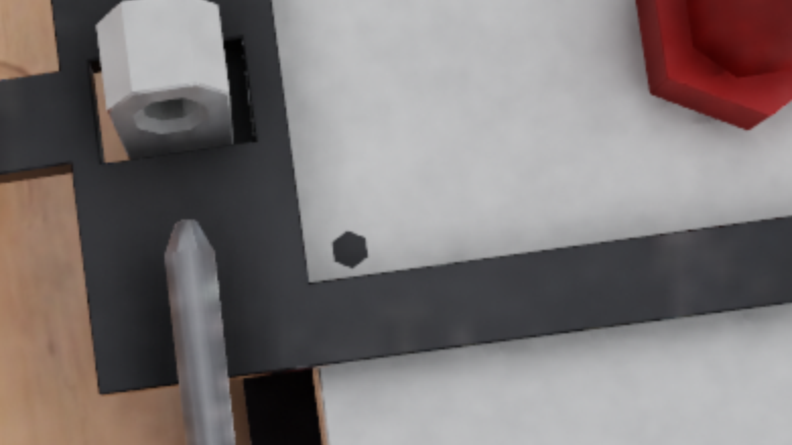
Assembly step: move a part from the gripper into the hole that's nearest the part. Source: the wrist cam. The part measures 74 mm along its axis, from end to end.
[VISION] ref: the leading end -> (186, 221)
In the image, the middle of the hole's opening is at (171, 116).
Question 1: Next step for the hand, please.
Tilt the part's tail end 5° closer to the camera, pivoting on its leading end. Move the part 8.2 mm farther from the camera. Then slide it straight in.
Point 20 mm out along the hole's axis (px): (190, 263)
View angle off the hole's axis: 66°
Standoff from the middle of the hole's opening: 16.7 mm
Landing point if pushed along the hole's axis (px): (168, 87)
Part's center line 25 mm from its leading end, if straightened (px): (212, 423)
